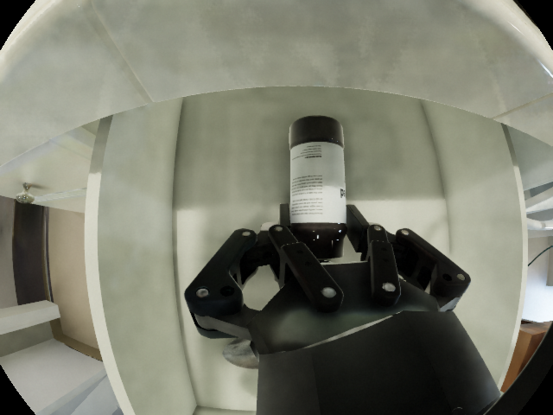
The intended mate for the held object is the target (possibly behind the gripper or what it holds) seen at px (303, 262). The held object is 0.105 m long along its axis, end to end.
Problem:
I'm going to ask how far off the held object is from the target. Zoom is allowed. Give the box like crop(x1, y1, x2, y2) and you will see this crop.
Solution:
crop(230, 100, 460, 330)
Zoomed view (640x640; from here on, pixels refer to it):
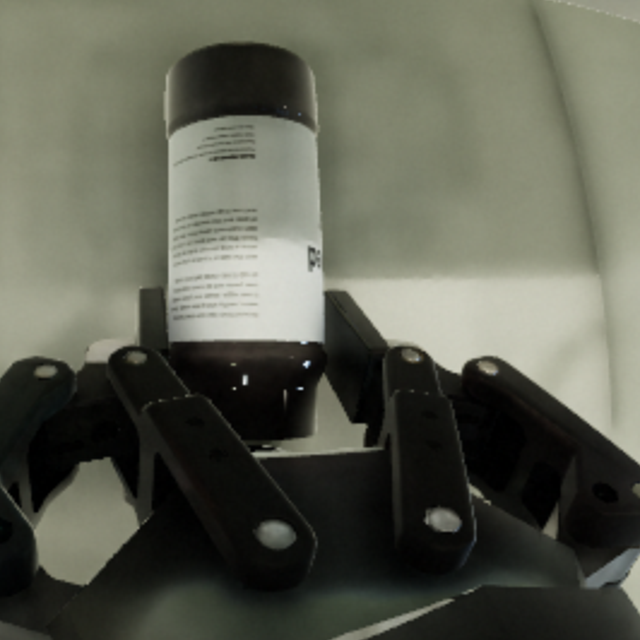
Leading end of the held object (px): (244, 432)
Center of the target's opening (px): (205, 451)
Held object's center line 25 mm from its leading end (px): (245, 341)
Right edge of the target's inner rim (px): (280, 450)
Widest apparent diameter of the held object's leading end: 143 px
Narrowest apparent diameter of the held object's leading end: 15 px
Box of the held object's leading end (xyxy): [173, 426, 315, 440]
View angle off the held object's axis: 84 deg
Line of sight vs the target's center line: 84 deg
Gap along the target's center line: 5 mm
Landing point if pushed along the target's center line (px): (244, 450)

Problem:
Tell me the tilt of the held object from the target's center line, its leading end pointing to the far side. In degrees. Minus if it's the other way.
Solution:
1

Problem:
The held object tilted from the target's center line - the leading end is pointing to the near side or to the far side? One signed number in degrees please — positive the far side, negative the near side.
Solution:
1

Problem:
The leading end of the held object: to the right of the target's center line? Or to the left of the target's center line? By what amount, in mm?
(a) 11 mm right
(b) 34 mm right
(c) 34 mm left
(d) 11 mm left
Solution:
a

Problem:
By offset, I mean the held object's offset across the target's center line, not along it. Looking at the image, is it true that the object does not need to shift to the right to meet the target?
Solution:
Yes

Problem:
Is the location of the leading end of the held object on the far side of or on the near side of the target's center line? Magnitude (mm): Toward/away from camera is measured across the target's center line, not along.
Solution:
Can't tell exactly from this view: somewhere between 4 mm to the near side and 20 mm to the far side. I'd look again from closer, or from another side.

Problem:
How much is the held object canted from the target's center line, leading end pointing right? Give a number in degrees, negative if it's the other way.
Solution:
-1
